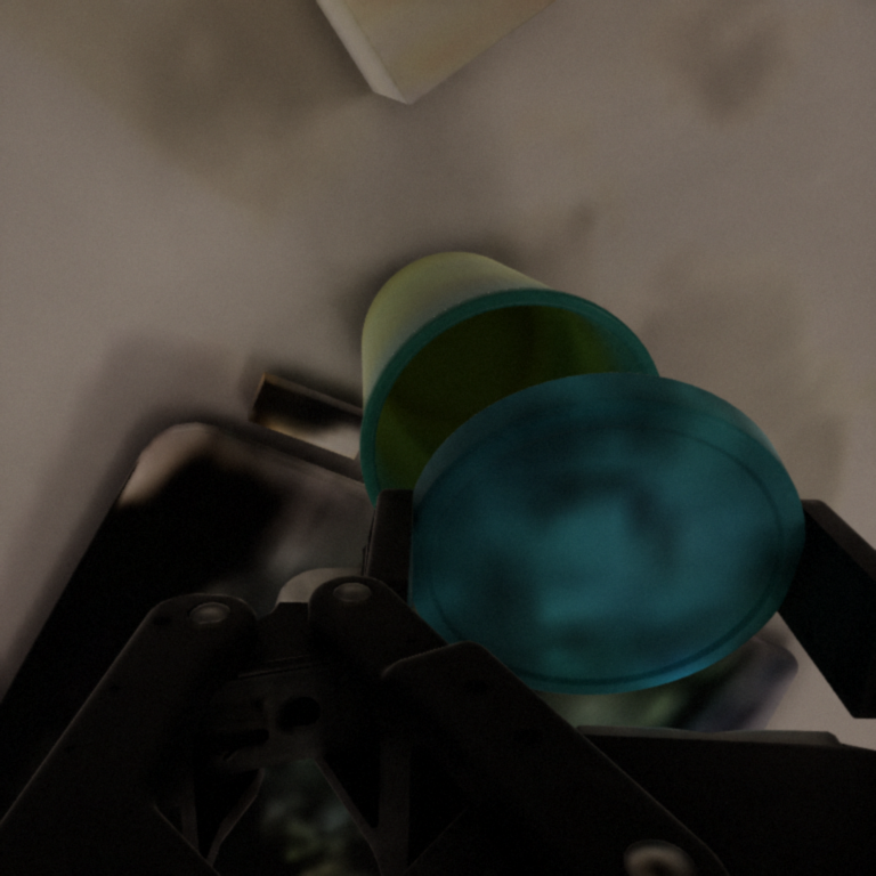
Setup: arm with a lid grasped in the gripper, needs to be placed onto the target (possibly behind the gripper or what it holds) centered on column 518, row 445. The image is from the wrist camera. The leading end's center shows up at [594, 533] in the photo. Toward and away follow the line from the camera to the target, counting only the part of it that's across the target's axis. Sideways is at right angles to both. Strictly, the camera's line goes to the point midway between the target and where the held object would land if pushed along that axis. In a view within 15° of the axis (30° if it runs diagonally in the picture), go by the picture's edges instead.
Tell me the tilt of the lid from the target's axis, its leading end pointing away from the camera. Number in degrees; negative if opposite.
-4
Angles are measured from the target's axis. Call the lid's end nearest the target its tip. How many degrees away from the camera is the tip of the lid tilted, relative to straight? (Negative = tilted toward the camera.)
-4°
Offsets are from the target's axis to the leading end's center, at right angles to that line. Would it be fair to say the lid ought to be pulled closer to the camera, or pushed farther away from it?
pulled
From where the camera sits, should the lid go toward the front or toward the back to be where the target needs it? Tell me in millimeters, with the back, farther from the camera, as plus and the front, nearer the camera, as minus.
-11.8 mm
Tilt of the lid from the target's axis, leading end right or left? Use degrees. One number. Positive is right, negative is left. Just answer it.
+15
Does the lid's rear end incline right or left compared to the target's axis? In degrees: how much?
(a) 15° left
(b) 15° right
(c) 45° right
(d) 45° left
a
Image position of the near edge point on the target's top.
[434, 319]
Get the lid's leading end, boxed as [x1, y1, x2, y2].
[406, 371, 788, 659]
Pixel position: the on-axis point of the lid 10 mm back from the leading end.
[602, 570]
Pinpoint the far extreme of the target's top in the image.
[589, 553]
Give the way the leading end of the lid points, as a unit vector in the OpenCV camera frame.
[0.01, -0.57, 0.82]
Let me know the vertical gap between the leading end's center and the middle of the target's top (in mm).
24.0 mm
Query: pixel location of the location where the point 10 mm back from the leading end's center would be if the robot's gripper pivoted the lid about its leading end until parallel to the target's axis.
[613, 561]
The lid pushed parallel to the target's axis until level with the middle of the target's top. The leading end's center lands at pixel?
[556, 477]
